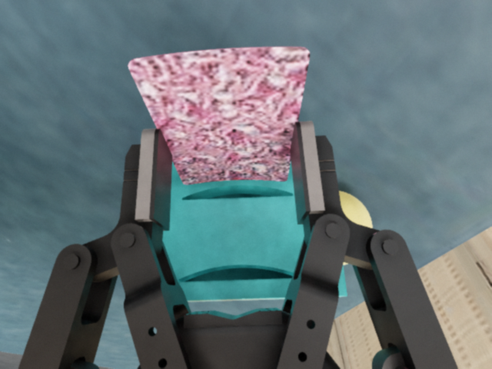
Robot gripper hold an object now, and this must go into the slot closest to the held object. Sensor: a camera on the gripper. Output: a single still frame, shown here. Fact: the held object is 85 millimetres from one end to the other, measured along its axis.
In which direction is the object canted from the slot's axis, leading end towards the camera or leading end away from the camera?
towards
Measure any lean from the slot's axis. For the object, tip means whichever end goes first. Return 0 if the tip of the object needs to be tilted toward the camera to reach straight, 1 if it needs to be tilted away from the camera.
1
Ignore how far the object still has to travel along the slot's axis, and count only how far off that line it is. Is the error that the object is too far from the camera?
Yes
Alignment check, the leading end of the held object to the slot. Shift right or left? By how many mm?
right, 0.3 mm
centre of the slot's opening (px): [237, 191]
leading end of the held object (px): [235, 181]
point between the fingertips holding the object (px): [229, 142]
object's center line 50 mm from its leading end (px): [227, 124]
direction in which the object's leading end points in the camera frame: [0.03, 0.45, 0.89]
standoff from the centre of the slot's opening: 2.9 mm
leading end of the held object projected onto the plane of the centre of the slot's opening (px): [235, 183]
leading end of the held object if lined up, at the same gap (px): [237, 189]
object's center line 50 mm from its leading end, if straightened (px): [227, 134]
